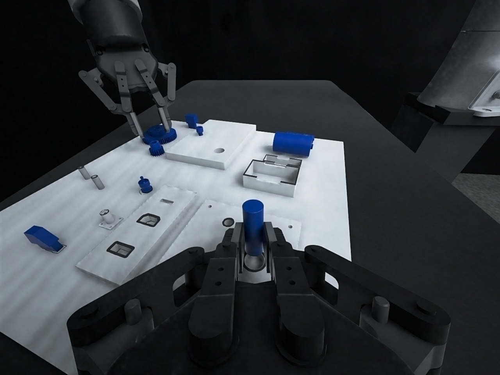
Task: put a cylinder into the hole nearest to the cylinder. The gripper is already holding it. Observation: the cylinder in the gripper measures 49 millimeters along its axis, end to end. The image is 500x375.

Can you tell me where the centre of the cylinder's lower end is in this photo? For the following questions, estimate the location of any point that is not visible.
(254, 249)
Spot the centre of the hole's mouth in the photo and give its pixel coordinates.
(254, 260)
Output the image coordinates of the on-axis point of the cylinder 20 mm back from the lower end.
(253, 233)
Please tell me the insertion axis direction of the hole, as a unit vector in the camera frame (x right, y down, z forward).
[0.01, 0.78, 0.63]
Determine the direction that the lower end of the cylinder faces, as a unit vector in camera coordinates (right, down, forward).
[0.03, 0.83, 0.55]
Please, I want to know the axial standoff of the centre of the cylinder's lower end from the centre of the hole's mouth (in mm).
2.6
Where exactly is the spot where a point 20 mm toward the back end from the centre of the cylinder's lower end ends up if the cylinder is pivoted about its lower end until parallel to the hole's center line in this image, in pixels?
(254, 235)
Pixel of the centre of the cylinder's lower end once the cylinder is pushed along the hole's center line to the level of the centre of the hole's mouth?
(254, 250)
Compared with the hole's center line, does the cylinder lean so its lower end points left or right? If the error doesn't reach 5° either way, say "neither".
neither
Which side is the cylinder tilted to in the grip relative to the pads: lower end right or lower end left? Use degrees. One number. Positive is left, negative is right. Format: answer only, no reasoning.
0
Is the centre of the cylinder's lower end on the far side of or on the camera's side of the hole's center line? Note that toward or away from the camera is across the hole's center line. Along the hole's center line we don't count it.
Far side
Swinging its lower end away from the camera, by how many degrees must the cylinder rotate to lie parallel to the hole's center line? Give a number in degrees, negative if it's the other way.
6
